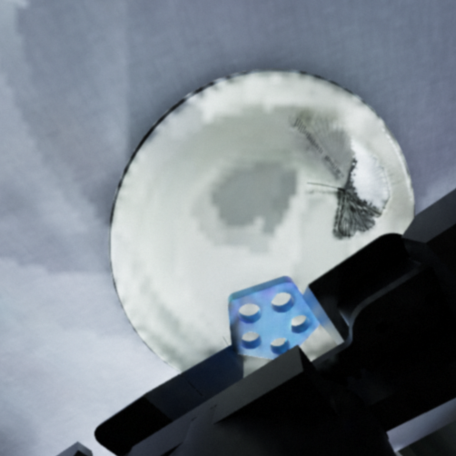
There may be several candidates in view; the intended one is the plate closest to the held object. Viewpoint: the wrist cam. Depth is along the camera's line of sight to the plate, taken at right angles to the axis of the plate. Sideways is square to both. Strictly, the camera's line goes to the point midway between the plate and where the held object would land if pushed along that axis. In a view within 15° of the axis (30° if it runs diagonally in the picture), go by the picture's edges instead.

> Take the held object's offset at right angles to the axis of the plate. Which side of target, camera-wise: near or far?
Far.
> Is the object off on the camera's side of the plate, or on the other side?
the other side
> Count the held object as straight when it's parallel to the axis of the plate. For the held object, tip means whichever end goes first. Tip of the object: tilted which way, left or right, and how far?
8.5° to the right
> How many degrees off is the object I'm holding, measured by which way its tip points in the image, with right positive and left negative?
8.5°
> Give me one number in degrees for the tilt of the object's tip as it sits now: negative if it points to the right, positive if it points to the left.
-8.5°
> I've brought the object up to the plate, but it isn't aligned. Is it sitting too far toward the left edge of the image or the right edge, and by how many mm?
The left edge, 21 mm
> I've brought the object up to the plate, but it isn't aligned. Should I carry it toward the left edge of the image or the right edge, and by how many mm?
The right edge, 21 mm
